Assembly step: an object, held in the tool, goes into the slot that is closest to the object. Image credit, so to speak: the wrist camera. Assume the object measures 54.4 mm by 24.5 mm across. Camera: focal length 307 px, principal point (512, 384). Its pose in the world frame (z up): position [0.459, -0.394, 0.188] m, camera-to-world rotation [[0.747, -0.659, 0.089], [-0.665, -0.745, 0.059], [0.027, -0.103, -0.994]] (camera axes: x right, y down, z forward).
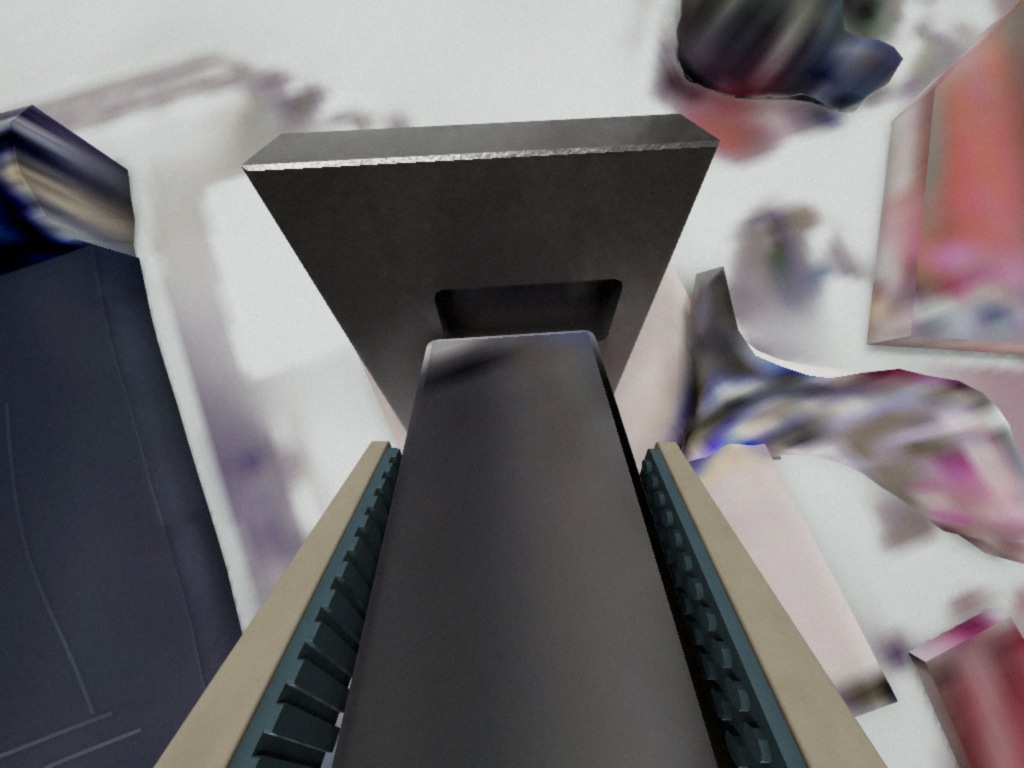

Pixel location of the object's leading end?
(511, 358)
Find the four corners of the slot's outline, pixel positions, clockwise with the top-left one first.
(431, 290), (625, 278), (606, 341), (448, 351)
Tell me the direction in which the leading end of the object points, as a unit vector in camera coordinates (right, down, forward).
[-0.03, -0.75, 0.66]
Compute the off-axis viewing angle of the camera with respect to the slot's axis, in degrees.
41
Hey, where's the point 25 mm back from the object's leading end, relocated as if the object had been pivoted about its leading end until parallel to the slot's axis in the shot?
(517, 420)
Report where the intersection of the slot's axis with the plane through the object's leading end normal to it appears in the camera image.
(529, 325)
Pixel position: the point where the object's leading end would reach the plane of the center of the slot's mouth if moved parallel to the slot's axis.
(511, 352)
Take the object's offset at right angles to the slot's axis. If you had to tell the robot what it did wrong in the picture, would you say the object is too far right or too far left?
I'd say it's too far left.
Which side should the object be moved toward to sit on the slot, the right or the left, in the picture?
right
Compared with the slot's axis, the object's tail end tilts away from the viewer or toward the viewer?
Toward
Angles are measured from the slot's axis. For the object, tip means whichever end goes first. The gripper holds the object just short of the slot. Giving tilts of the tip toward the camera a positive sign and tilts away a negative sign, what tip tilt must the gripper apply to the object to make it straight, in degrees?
+4°
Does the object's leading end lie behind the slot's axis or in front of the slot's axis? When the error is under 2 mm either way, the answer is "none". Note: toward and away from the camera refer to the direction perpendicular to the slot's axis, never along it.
Behind
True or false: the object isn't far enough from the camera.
False
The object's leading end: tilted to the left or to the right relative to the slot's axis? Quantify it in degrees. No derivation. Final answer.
2° right
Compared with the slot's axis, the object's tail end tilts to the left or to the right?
Left
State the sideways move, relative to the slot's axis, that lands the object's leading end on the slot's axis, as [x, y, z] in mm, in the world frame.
[9.2, 2.6, 12.8]
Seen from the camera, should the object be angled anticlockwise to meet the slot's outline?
No
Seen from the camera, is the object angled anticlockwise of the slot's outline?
Yes
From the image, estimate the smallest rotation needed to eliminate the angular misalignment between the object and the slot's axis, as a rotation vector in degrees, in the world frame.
[4, -2, 2]
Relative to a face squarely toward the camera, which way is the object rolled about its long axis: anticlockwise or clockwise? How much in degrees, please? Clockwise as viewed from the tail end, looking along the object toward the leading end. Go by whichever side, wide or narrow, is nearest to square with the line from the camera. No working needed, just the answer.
2° anticlockwise
